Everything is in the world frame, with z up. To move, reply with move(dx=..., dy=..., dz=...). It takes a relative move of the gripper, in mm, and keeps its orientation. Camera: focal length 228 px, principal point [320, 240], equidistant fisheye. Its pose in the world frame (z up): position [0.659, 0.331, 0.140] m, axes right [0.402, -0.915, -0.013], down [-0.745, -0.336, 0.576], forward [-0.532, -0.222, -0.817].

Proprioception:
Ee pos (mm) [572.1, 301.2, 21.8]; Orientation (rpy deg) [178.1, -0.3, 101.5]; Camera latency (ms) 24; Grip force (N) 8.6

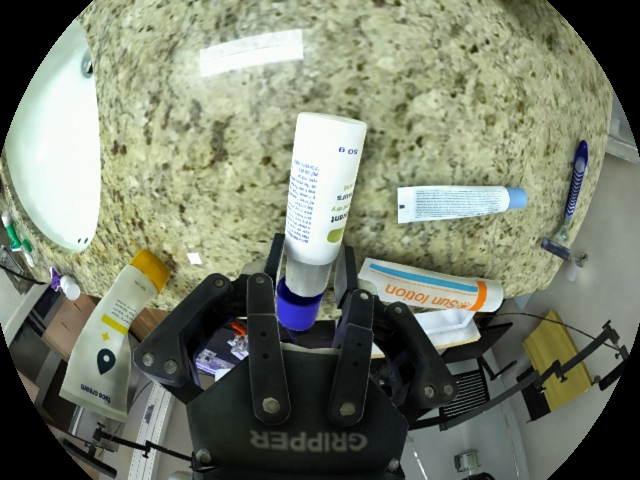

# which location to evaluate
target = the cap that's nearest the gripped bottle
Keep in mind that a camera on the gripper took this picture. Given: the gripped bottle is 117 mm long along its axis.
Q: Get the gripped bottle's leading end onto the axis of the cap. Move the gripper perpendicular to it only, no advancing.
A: move(dx=-0.8, dy=3.3, dz=2.2)
